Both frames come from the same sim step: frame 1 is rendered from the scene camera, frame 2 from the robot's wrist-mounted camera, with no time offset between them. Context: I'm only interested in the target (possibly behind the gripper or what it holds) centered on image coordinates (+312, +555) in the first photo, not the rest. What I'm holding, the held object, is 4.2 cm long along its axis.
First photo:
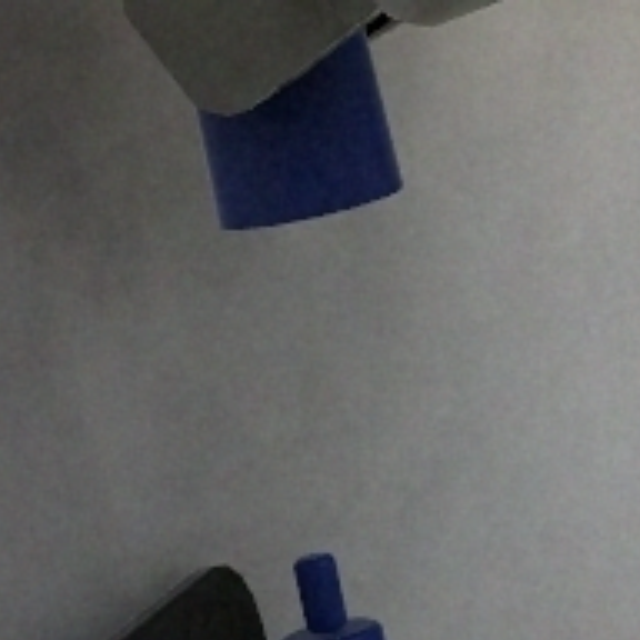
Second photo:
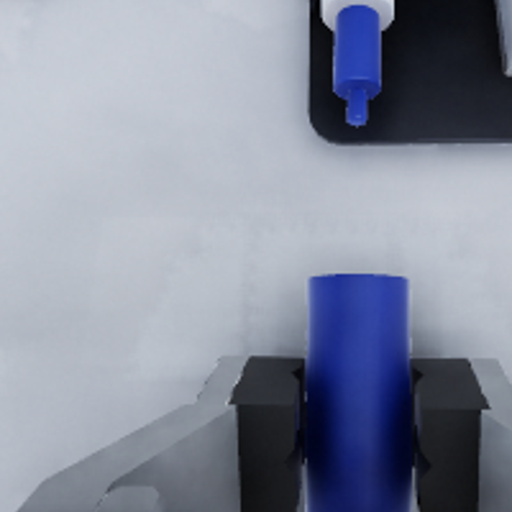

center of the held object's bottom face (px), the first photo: (311, 205)
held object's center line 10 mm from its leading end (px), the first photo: (289, 108)
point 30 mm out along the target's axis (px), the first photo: (245, 272)
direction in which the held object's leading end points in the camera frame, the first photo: [0.21, 0.95, 0.22]
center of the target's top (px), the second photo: (356, 123)
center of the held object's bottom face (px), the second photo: (357, 280)
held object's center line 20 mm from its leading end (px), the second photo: (358, 398)
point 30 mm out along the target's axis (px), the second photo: (357, 257)
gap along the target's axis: 35.5 mm
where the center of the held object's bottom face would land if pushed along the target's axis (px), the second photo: (356, 105)
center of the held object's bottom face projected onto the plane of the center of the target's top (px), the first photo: (390, 543)
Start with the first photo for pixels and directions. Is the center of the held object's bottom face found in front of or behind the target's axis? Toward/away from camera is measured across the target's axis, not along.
in front
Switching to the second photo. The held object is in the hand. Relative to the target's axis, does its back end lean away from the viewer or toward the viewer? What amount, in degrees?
0°
